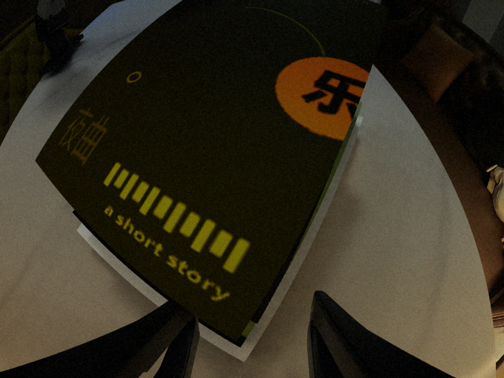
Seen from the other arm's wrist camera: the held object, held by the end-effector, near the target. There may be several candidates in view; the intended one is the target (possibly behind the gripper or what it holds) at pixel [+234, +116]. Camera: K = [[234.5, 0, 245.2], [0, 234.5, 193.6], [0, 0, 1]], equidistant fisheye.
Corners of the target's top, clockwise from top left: (65, 187), (226, 40), (362, 83), (257, 324)
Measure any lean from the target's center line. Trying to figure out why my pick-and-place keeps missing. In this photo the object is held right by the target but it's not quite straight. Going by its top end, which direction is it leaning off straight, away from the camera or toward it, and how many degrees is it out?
Toward the camera, 9°
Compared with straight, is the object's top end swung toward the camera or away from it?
The top end is swung toward the camera.
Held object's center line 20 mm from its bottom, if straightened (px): (229, 57)
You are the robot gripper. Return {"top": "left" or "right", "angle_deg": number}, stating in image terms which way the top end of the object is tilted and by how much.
{"top": "left", "angle_deg": 9}
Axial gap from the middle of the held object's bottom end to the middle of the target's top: 27.2 mm
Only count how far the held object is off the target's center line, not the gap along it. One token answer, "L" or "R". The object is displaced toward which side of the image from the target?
L
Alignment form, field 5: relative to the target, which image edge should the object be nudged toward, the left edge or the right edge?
Right edge
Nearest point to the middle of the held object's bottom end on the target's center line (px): (233, 84)
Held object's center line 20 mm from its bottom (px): (223, 61)
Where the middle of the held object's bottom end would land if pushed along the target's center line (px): (231, 116)
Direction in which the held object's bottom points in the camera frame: [0.14, 0.33, 0.94]
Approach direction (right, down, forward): [-0.01, 0.48, 0.88]
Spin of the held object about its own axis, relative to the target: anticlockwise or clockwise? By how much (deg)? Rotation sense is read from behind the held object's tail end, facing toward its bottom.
Clockwise, 2°
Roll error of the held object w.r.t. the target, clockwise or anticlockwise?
Clockwise
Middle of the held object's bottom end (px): (230, 85)
